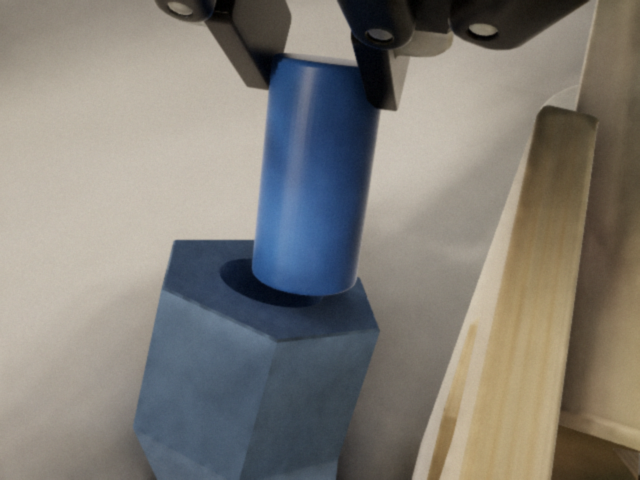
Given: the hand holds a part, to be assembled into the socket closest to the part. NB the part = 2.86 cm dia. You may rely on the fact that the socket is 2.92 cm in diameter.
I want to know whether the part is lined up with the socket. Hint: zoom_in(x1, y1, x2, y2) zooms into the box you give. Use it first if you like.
zoom_in(110, 0, 500, 390)
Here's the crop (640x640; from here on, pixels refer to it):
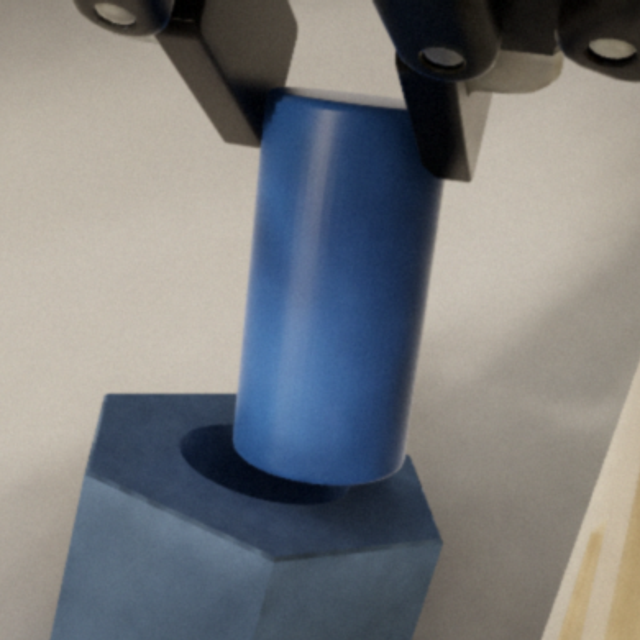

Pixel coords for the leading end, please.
(318, 453)

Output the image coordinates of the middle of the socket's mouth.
(265, 462)

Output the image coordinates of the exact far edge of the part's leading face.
(324, 425)

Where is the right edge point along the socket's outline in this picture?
(350, 485)

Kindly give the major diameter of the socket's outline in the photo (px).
175 px

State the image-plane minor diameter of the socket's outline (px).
69 px

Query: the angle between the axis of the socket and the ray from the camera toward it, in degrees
67°

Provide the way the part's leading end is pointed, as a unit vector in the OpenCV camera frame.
[-0.12, 0.94, 0.31]

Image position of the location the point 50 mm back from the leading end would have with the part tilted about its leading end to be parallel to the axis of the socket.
(400, 159)

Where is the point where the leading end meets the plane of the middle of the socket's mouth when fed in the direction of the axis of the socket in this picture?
(311, 476)

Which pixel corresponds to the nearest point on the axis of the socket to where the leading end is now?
(271, 439)

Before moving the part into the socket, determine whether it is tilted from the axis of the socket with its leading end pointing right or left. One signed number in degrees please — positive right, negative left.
8

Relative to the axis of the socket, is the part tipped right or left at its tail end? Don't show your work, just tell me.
Left

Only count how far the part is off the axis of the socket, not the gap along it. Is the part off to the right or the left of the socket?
It's off to the right.

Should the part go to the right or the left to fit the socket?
It should go to the left.
